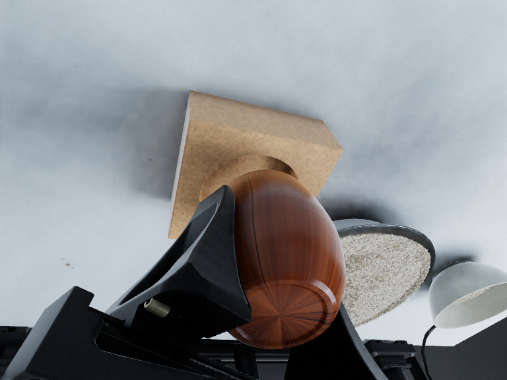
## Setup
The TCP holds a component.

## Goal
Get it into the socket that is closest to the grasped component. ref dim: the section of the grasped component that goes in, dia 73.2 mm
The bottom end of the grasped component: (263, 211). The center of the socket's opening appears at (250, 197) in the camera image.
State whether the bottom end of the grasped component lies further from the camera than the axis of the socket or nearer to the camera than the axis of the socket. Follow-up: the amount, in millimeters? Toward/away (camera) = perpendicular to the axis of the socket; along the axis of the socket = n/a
nearer, 4.1 mm
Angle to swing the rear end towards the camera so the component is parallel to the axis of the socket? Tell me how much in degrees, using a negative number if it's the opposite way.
-12
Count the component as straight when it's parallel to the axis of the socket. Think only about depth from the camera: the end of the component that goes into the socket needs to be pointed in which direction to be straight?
Toward the camera
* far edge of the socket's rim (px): (259, 229)
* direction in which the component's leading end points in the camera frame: [-0.06, -0.50, 0.87]
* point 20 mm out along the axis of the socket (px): (255, 216)
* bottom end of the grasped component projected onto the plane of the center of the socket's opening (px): (258, 191)
